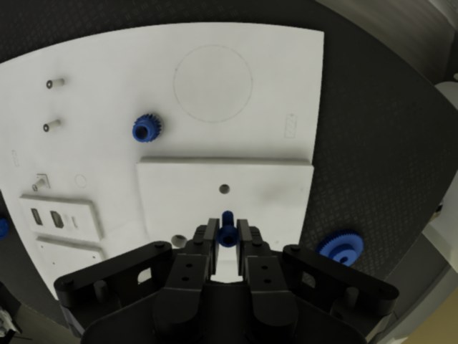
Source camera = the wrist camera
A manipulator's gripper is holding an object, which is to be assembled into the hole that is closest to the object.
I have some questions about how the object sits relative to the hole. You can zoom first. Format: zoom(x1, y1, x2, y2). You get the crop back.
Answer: zoom(170, 150, 270, 250)
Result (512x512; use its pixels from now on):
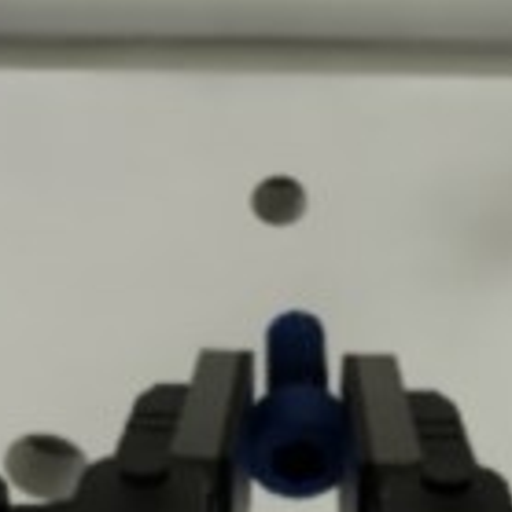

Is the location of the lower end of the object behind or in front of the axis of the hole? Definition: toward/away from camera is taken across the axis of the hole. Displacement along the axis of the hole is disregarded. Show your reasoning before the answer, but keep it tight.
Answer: Leading end at (295, 332), hole at (279, 201)
Gap along the axis ≈ 32.0 mm
Pushed straight in, it lands at (295, 224)
Its miss has a component of 22.6 px away from the viewer
Scale that way ≈ 5.33 px/mm
Offset = 22.6 / 5.33 = 4.2 mm
=> behind

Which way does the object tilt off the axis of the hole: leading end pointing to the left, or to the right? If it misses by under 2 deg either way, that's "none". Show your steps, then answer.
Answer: Leading end at (295, 332)
20 mm back along its center line: (297, 419)
If it were straight, that would be at (295, 419)
The difference has a component of 2.0 px to the right
At about 7.83 px/mm, that's 2.0 / 7.83 = 0.3 mm
Its rear end leans asin(0.3 / 20) = 1° that way, so its leading end points to the left
=> none

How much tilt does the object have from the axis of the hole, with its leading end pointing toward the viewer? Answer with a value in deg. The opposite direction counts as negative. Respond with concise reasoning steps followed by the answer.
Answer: If it were straight, the object would be seen about 34° from end-on
It's seen about 34° from end-on
Its rear end leans 34 - 34 = 0°
=> 0

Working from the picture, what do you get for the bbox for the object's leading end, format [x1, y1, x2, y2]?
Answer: [265, 308, 324, 356]

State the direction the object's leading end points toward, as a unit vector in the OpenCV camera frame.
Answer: [-0.02, -0.40, 0.91]

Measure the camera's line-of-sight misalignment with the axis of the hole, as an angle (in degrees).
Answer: 28 deg

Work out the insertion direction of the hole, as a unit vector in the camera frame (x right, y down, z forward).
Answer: [-0.01, -0.40, 0.92]

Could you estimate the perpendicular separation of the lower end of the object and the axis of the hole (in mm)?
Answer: 5.0 mm
